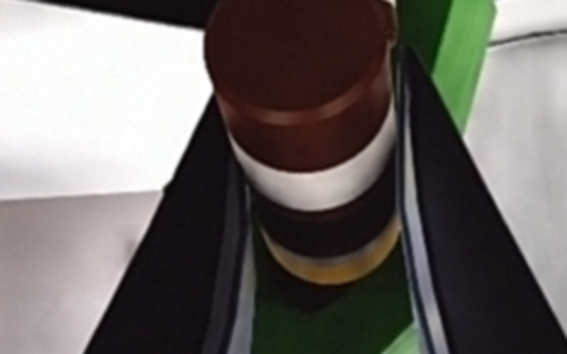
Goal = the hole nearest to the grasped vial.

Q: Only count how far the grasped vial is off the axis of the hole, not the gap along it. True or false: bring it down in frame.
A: True
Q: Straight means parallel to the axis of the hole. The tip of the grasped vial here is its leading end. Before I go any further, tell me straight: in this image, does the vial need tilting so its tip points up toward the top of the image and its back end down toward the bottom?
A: Yes
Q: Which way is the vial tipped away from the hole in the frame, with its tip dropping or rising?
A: dropping
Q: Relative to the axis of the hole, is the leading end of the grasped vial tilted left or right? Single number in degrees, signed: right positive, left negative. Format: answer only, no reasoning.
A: -7
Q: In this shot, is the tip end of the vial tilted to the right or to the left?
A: It's tilted to the left.
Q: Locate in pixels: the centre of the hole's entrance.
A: [298, 236]
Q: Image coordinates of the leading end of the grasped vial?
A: [331, 213]
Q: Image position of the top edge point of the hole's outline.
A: [299, 163]
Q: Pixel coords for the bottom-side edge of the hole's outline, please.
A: [296, 312]
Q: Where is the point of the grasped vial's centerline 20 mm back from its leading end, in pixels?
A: [316, 140]
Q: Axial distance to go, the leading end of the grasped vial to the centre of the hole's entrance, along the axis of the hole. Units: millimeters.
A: Unclear from nearly end-on: roughly 16 to 33 mm. A side view would settle it.
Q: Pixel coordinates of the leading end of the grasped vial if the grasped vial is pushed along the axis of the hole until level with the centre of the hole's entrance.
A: [368, 229]
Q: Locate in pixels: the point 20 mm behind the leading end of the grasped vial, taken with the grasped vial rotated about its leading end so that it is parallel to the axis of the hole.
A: [290, 194]
